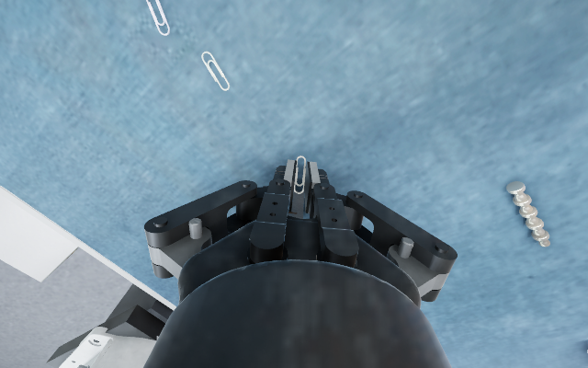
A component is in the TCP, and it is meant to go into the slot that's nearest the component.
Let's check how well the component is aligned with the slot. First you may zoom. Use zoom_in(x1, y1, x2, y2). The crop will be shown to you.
zoom_in(240, 150, 340, 250)
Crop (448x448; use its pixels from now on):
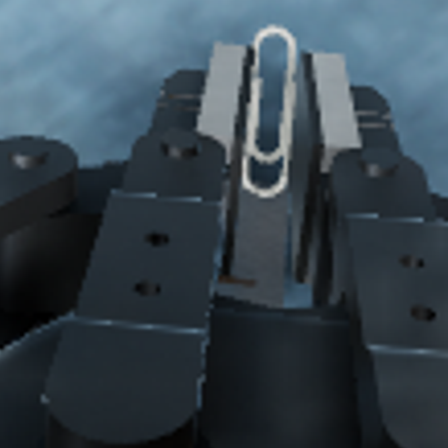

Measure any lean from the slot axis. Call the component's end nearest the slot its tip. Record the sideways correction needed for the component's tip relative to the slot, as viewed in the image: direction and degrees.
Left, 4°

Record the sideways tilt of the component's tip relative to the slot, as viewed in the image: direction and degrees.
Right, 4°

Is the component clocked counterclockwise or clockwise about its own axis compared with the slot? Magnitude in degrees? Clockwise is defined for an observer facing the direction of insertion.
Hard to tell from this view: probably between 5° clockwise and 30° counterclockwise. I'd look again from closer, or from another side.

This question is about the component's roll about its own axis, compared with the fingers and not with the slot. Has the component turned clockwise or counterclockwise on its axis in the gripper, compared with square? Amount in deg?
Can't tell exactly from this view: somewhere between 18° clockwise and 17° counterclockwise. A closer look or another angle would help.

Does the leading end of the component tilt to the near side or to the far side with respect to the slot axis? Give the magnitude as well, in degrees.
Near side, 19°

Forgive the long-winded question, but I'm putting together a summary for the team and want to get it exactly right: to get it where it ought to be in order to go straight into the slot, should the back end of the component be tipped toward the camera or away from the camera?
Toward
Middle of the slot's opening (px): (231, 280)
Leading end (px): (262, 195)
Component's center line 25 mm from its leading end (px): (277, 48)
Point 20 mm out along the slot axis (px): (247, 184)
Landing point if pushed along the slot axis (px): (247, 282)
